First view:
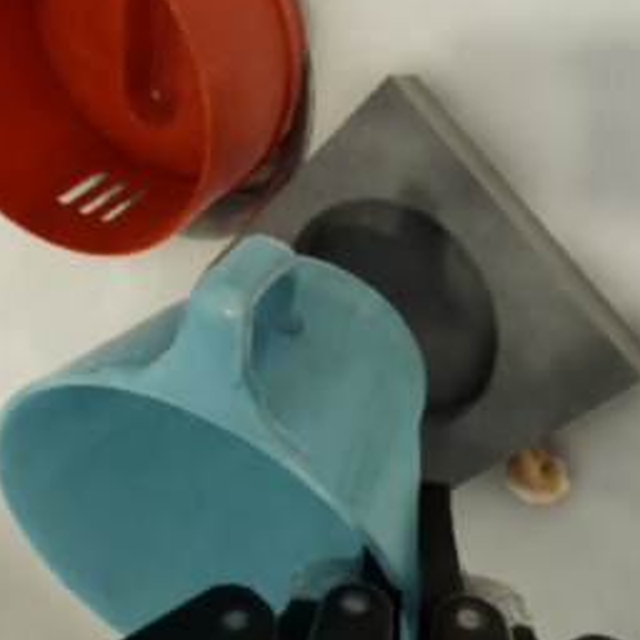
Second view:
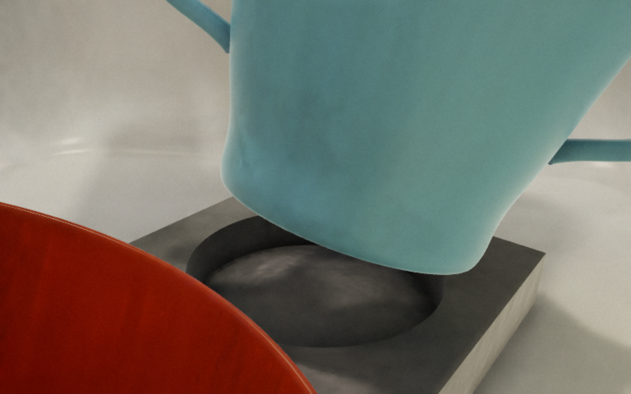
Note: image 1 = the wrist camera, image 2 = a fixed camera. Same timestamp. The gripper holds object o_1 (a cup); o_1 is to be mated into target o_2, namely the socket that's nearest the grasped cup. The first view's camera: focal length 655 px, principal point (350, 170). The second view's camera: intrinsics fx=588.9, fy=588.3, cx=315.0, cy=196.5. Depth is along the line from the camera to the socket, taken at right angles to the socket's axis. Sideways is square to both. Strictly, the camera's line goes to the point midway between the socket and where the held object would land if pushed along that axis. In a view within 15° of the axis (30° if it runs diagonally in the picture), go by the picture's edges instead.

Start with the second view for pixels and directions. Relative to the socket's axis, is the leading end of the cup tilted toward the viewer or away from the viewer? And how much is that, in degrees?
Toward, 12°
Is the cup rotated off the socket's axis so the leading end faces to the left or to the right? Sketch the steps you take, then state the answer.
Leading end at (345, 219)
50 mm back along its center line: (414, 29)
If it were straight, that would be at (359, 19)
The difference has a component of 59.5 px to the right
At about 4.33 px/mm, that's 59.5 / 4.33 = 13.7 mm
Its back end leans asin(13.7 / 50) = 16° that way, so its leading end points to the left
Answer: Left
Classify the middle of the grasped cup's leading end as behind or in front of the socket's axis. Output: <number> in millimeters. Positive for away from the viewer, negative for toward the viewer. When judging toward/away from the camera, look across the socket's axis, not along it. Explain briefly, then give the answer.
The second view: leading end at (345, 219), socket at (316, 265)
The first view: leading end at (312, 349), socket at (379, 317)
Let g be the gap along the axis, d the offset away from the second view's camera, and s the offset to the right in the second view
s ≈ 7.2 mm
In the second view it looks 12.1 mm out along the axis: 0.86 g + 0.52 d - 0.01 s = 12.1
In the first view it looks 20.8 mm out along the axis: 0.56 g - 0.49 d + 0.67 s = 20.8
Solving: g = 20.0 mm, d = -9.7 mm
Answer: -9.7
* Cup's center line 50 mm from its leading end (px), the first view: (223, 499)
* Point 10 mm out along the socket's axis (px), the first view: (363, 328)
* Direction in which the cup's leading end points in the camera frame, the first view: [0.35, -0.44, 0.83]
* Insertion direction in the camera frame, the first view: [0.49, -0.13, 0.86]
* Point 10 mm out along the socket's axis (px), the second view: (317, 234)
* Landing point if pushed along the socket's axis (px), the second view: (340, 285)
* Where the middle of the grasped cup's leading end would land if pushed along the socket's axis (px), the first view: (347, 325)
